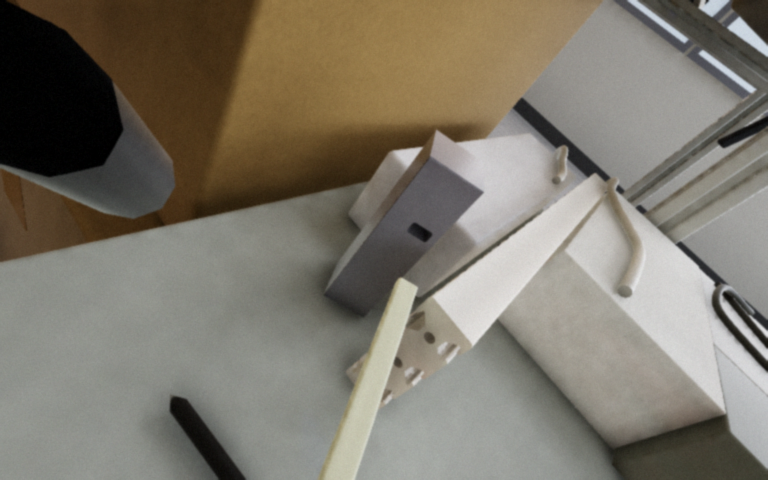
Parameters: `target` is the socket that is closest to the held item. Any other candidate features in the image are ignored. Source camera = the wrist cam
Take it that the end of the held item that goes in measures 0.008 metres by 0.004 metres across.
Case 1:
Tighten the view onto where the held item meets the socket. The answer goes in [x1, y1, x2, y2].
[350, 200, 490, 340]
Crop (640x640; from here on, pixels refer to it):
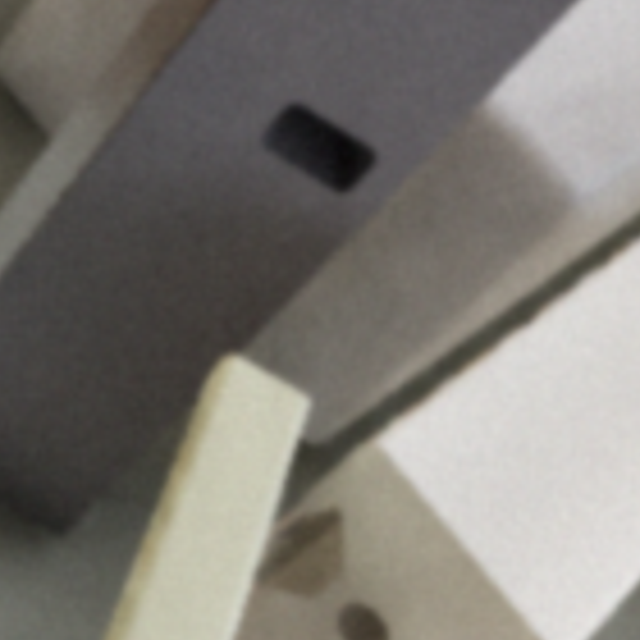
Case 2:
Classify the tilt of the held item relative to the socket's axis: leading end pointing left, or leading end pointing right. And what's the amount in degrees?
right, 6°
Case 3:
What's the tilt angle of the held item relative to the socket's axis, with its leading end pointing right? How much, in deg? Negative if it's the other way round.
+6
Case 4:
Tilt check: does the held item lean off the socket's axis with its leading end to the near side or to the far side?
near side
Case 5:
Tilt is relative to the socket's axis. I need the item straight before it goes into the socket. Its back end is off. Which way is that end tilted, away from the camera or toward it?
Away from the camera.
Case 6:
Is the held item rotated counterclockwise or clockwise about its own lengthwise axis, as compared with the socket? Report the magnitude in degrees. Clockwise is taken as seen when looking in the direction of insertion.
counterclockwise, 5°
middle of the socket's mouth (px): (318, 148)
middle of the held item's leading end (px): (261, 383)
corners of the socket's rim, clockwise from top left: (292, 99), (382, 155), (344, 196), (255, 141)
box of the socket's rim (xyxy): [255, 99, 382, 196]
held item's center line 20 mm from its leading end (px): (190, 578)
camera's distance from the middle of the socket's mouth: 16.0 cm
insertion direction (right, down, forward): [0.20, -0.60, 0.78]
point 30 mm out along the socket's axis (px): (274, 365)
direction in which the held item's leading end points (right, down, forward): [0.30, -0.61, 0.73]
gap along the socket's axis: 32 mm
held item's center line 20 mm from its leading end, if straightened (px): (220, 577)
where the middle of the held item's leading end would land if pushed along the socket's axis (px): (310, 154)
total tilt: 7°
